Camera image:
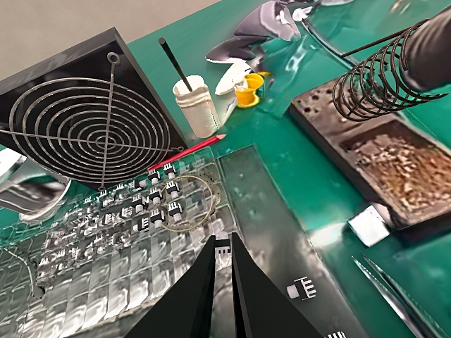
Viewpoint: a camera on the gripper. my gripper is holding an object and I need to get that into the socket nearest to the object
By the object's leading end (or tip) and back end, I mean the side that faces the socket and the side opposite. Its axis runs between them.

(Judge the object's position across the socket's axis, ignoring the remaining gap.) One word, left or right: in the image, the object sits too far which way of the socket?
right
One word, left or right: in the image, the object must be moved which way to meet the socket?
left
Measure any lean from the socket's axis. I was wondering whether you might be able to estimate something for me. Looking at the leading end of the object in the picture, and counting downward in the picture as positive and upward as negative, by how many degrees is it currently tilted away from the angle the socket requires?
+13°
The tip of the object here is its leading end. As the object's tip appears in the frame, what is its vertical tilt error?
Tip tilted down
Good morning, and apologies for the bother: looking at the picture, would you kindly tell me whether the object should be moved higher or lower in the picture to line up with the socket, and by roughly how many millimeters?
Higher, by 6 mm
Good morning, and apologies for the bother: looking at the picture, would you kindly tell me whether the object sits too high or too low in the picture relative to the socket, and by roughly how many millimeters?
Too low, by 6 mm
